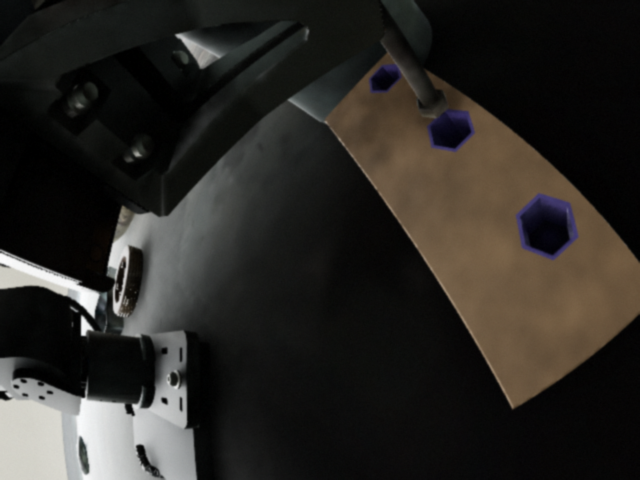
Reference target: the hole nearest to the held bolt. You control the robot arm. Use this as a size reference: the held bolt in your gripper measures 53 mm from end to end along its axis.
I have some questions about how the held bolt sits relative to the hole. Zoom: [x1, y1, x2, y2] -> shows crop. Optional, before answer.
[330, 0, 510, 180]
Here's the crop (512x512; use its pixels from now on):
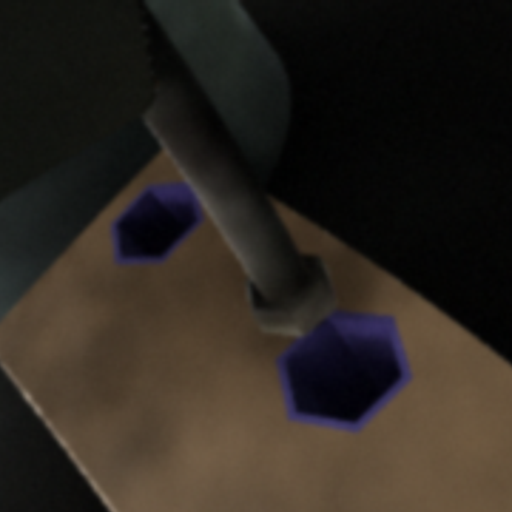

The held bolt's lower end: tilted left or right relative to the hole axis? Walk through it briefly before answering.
Lower end at (298, 306)
20 mm back along its center line: (214, 166)
If it were straight, that would be at (194, 179)
The difference has a component of 24.3 px right
At about 11.33 px/mm, that's 24.3 / 11.33 = 2.1 mm
Its top leans asin(2.1 / 20) = 6° that way, so its lower end points left
Answer: left

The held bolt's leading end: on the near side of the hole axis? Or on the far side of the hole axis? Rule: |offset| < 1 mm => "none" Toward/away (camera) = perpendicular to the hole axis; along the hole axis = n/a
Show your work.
Lower end at (298, 306), hole at (341, 367)
Gap along the axis ≈ 3.2 mm
Pushed straight in, it lands at (311, 323)
Its miss has a component of 53.2 px to the far side
Scale that way ≈ 7.61 px/mm
Offset = 53.2 / 7.61 = 7.0 mm
Answer: far side
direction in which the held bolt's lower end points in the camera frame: [0.60, 0.29, 0.74]
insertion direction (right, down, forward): [0.68, 0.25, 0.69]
